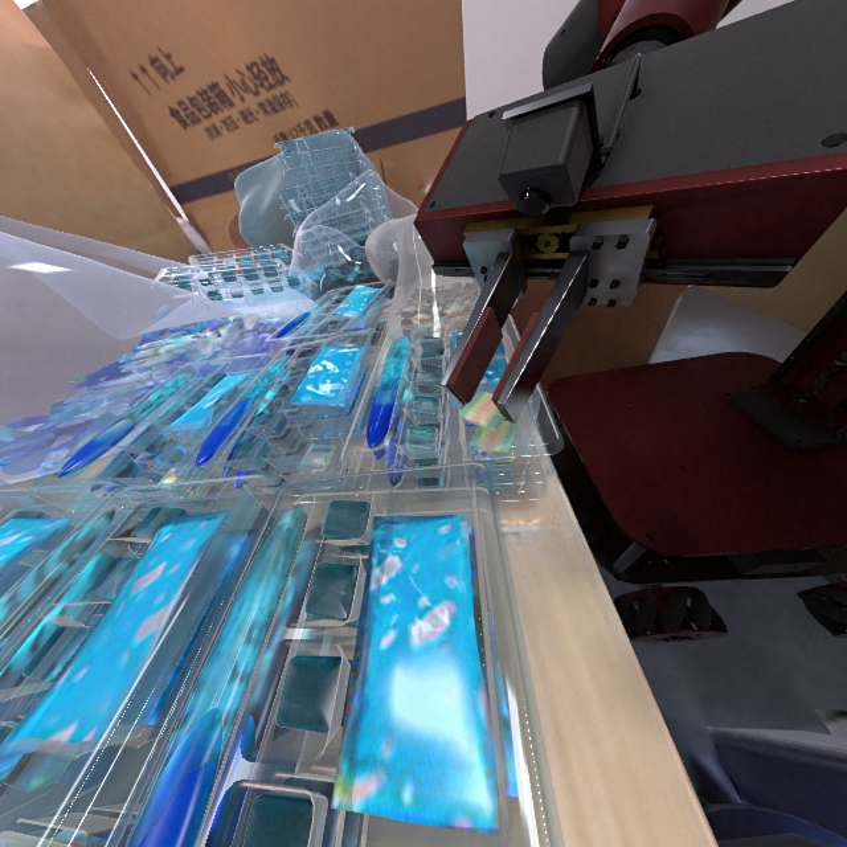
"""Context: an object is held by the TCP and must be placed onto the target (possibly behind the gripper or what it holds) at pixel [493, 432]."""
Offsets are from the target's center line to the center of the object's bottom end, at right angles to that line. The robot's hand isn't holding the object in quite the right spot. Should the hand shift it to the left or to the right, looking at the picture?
It should shift it to the right.
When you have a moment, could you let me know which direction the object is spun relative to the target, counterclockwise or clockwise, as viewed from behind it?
Clockwise
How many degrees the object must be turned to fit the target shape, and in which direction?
14° counterclockwise
